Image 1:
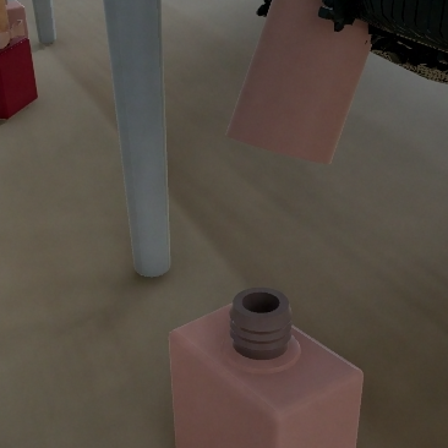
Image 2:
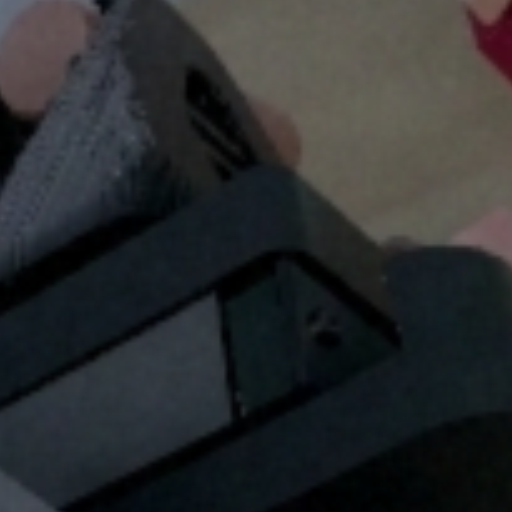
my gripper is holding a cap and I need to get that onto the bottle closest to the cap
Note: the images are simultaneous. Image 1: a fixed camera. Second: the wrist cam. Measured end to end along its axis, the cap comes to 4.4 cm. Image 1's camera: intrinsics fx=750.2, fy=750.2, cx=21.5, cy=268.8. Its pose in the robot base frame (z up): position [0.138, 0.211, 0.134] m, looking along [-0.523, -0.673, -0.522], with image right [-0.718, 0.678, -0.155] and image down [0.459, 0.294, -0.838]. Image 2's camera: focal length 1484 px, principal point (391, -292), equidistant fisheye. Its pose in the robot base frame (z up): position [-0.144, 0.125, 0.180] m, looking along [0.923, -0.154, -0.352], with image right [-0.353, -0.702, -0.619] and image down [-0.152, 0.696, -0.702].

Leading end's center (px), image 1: (277, 148)
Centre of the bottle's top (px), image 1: (260, 302)
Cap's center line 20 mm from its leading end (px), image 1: (320, 24)
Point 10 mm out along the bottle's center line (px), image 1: (261, 256)
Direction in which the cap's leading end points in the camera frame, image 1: [-0.23, 0.92, 0.30]
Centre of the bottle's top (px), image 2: (388, 262)
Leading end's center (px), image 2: (246, 159)
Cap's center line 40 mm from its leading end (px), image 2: (61, 65)
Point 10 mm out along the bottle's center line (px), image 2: (344, 226)
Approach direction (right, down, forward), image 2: [0.62, 0.70, 0.35]
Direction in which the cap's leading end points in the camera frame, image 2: [0.46, 0.50, 0.73]
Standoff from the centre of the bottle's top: 30 mm
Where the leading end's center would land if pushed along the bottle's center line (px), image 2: (385, 276)
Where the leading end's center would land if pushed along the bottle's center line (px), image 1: (273, 299)

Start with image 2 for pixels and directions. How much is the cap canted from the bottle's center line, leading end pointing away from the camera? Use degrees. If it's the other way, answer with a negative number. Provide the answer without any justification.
25

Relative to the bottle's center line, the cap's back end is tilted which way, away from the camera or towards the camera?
Towards

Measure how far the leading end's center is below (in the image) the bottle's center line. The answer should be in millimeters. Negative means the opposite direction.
2

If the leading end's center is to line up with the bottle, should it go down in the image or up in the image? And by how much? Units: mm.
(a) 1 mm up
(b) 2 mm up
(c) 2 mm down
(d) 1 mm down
b

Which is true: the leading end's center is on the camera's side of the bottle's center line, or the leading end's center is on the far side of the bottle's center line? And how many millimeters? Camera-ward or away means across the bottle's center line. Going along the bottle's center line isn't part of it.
Camera's side, 2 mm

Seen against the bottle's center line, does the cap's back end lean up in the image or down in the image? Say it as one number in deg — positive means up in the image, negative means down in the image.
-9

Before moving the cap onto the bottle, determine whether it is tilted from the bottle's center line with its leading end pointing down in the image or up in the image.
Up

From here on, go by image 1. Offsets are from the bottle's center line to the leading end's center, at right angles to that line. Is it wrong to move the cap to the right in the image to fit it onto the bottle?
Yes

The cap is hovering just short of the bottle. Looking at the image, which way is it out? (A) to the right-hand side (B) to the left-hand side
A
